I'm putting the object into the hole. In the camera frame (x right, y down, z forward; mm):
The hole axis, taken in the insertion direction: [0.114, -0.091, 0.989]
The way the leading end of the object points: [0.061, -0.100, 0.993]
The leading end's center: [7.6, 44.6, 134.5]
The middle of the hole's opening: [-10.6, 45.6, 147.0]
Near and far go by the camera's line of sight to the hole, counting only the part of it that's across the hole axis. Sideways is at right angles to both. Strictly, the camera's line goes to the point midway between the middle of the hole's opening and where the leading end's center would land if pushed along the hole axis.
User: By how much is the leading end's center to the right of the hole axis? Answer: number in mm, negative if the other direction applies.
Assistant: 18.1
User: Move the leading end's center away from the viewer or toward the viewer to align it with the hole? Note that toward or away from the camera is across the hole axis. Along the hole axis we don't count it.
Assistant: Away
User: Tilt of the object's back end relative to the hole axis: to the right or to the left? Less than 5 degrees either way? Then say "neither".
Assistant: neither
